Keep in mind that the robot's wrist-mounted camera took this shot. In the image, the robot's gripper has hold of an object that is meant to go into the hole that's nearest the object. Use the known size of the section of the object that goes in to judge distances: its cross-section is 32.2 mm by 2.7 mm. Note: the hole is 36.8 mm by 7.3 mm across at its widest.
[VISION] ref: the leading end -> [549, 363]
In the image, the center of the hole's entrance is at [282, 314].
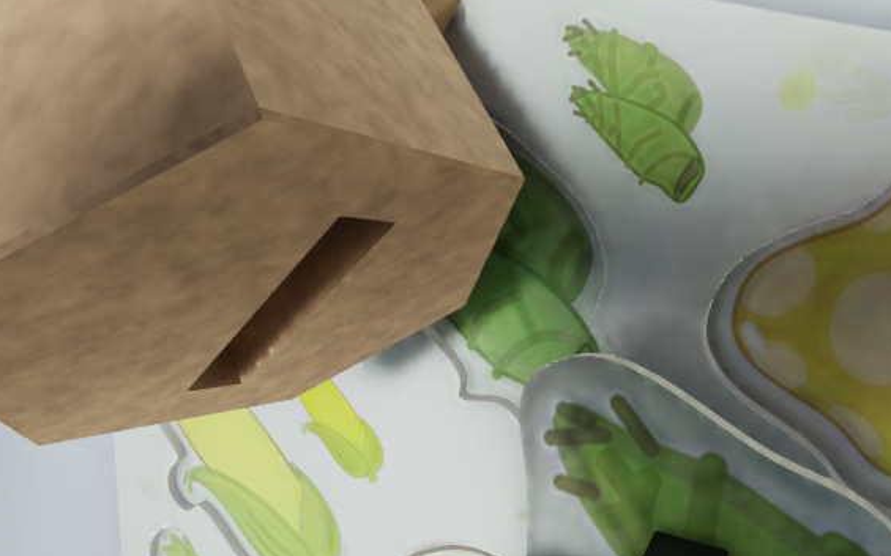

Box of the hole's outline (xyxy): [185, 215, 397, 391]
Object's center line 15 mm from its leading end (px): [617, 481]
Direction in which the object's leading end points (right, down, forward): [-0.50, -0.84, 0.23]
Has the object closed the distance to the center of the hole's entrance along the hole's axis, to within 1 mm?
No
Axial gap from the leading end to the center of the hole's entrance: 19.5 mm
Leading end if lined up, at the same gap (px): [342, 468]
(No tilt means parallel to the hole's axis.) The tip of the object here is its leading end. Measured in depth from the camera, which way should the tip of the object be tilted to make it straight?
Away from the camera
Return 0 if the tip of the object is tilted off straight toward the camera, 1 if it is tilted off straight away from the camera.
0
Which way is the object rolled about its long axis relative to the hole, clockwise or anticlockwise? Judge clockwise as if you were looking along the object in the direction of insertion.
Clockwise
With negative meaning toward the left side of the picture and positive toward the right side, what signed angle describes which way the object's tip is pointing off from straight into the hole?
-2.6°
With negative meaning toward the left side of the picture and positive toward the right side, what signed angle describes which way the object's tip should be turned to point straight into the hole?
+2.6°
